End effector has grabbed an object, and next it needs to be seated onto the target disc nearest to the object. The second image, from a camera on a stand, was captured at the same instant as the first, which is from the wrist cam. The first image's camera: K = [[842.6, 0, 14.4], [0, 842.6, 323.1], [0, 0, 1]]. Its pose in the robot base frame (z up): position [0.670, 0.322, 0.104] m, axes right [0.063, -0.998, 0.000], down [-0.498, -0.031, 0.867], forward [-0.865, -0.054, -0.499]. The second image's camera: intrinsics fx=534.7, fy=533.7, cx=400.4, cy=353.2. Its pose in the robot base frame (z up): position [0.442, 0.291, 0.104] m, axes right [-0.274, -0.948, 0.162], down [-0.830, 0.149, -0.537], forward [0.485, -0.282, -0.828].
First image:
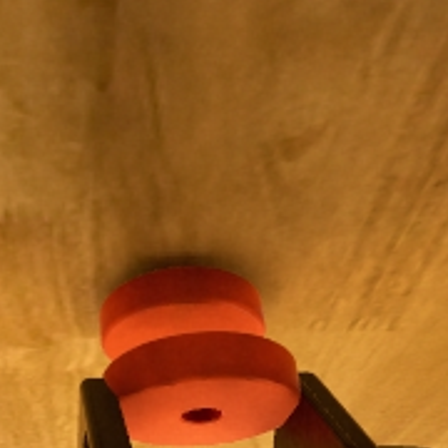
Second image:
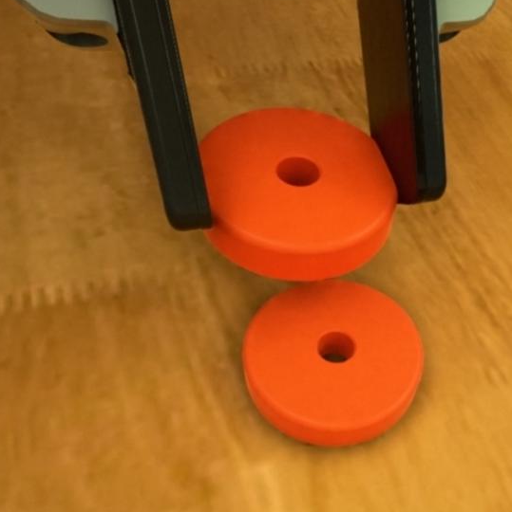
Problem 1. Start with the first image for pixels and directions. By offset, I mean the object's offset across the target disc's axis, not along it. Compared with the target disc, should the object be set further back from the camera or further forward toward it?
Further back
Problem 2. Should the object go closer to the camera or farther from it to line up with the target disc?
Farther
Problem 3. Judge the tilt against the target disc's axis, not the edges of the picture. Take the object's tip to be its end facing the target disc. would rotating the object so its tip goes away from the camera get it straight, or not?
yes
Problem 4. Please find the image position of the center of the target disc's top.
(182, 343)
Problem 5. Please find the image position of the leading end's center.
(196, 371)
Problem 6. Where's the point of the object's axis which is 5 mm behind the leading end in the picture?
(199, 394)
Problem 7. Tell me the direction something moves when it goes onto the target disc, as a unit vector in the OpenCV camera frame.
[0.00, -0.87, 0.50]
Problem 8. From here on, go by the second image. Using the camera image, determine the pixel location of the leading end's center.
(297, 208)
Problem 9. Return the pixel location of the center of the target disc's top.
(336, 345)
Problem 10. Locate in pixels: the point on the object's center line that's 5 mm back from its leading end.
(297, 189)
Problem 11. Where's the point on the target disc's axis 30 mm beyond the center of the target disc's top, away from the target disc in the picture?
(347, 243)
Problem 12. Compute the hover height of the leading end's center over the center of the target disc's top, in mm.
18.1 mm
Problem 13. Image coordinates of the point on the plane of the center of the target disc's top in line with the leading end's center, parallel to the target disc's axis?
(297, 269)
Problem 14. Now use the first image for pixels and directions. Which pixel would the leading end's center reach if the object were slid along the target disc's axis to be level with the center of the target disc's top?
(187, 293)
